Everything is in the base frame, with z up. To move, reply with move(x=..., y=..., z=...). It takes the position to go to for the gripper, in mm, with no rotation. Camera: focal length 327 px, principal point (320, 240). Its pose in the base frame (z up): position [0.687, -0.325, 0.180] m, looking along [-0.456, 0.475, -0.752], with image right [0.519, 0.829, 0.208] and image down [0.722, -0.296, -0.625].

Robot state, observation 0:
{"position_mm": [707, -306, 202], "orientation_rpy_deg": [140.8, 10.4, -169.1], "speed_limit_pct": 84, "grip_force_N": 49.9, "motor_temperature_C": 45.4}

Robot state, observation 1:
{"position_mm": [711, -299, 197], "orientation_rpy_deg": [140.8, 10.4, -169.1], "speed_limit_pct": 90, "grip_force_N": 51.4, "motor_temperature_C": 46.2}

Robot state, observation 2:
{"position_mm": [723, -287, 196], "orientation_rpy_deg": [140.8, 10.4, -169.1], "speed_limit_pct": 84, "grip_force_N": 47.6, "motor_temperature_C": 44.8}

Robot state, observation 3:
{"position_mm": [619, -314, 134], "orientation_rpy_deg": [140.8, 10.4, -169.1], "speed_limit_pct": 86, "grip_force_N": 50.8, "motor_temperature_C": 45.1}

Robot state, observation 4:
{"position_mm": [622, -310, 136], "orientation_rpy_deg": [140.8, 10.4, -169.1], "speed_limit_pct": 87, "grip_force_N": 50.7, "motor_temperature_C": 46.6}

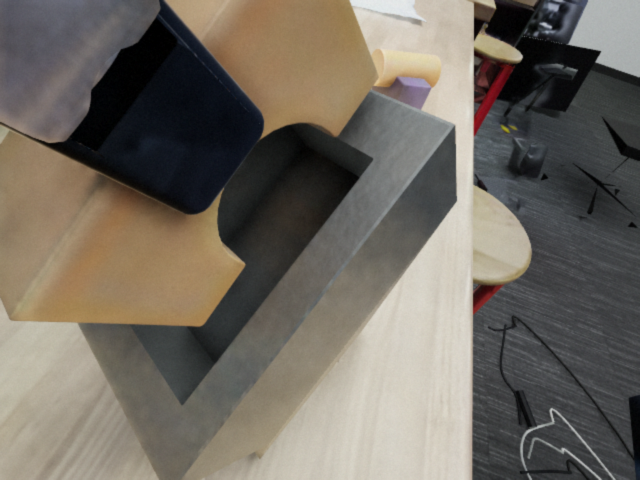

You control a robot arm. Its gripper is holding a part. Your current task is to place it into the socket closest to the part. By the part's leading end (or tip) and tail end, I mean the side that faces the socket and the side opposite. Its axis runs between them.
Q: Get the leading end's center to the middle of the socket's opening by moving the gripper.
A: move(x=633, y=-318, z=123)
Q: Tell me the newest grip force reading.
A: 50.7 N
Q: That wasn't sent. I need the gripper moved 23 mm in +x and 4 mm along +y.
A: move(x=645, y=-306, z=136)
